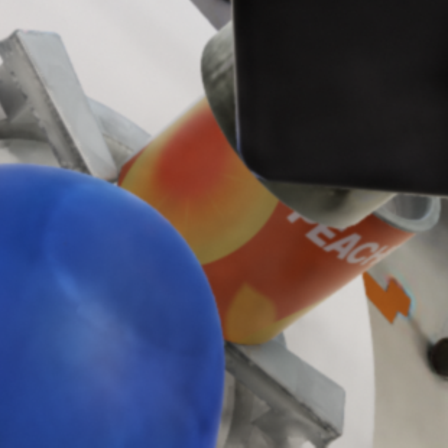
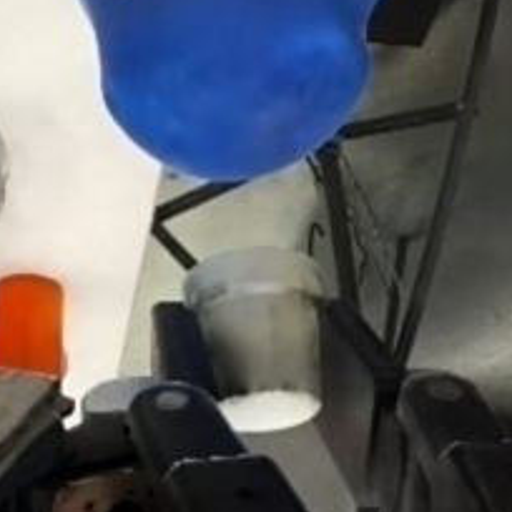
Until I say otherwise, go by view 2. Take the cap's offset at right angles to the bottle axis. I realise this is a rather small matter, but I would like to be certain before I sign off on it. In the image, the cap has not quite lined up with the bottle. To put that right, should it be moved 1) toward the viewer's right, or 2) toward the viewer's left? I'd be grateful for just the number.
1
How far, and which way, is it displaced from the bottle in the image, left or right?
2.8 mm left
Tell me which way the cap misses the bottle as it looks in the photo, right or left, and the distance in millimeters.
Left, 2.8 millimeters
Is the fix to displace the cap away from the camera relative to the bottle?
No
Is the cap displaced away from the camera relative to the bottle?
Yes
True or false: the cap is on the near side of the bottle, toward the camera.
False
